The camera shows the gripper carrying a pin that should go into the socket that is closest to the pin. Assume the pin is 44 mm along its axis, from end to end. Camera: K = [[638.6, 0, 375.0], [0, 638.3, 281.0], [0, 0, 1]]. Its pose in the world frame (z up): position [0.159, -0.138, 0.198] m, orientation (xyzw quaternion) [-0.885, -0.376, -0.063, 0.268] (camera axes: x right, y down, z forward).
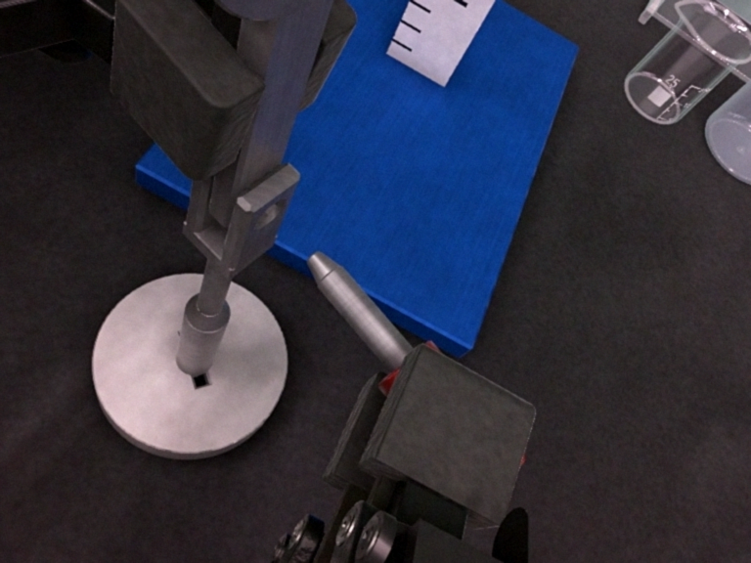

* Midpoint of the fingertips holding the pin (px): [446, 383]
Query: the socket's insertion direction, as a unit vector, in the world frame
[-1.00, 0.00, 0.03]
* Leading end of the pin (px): [312, 255]
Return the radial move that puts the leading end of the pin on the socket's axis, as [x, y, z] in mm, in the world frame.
[-0.2, 3.1, -5.9]
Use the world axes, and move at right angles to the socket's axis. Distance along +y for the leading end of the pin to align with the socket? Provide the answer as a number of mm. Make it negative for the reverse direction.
3
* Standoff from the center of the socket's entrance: 11 mm
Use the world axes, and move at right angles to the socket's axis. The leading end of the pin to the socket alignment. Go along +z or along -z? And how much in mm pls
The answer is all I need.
6 mm -z
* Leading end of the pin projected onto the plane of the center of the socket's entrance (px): [262, 205]
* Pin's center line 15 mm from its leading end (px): [374, 328]
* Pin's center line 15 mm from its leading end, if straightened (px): [379, 324]
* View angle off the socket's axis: 75.4°
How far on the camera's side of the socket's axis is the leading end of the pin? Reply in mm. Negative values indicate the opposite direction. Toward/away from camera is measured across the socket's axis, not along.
7
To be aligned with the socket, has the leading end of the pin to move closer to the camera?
No
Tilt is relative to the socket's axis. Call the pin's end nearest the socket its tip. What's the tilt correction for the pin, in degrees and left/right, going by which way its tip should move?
3.7° left
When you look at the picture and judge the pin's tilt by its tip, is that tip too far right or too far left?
The tip is too far right.
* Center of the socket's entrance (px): [269, 213]
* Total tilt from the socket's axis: 4.1°
